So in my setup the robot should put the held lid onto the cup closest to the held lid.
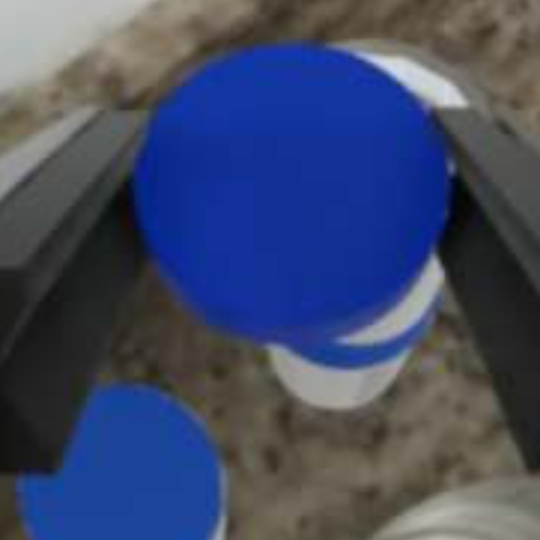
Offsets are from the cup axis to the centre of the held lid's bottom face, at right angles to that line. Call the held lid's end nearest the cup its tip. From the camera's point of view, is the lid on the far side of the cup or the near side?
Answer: The near side
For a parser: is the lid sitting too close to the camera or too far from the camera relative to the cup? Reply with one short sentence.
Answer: It is too close to the camera.
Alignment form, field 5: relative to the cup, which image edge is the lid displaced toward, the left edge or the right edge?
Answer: Left edge
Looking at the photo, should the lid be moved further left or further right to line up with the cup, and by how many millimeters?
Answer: Further right, 13 mm
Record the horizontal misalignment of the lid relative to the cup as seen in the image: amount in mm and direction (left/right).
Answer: 13 mm left
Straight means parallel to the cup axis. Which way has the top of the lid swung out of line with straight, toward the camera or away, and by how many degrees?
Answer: Toward the camera, 5°
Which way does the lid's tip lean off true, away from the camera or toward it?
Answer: Away
